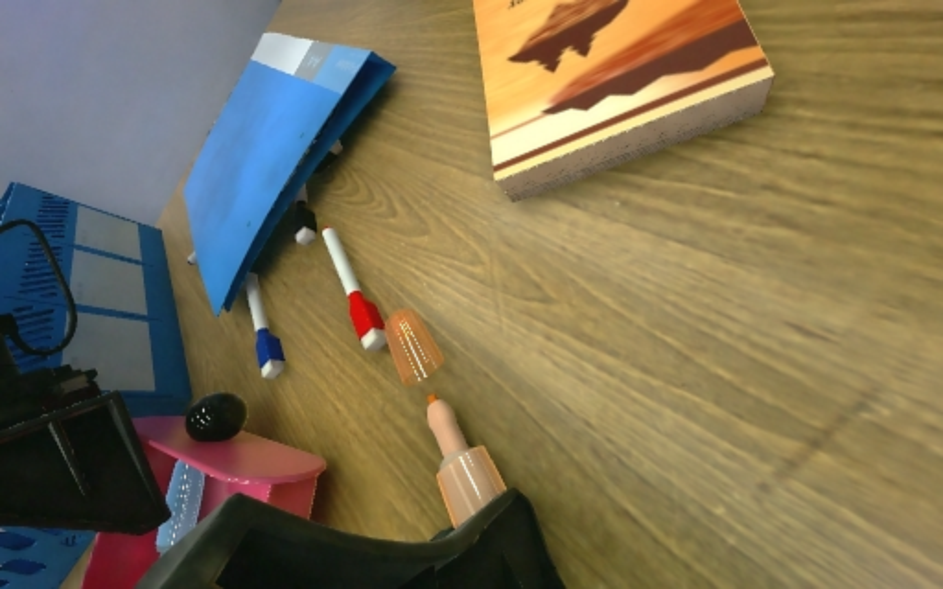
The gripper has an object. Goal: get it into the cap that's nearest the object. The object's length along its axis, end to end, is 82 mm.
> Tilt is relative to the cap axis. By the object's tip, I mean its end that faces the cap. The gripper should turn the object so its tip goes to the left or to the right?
So the tip goes to the left.
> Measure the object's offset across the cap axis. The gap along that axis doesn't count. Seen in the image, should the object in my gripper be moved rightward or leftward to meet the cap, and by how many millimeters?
Rightward, 2 mm
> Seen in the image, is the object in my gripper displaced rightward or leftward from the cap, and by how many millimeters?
Leftward, 2 mm
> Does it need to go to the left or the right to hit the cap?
right
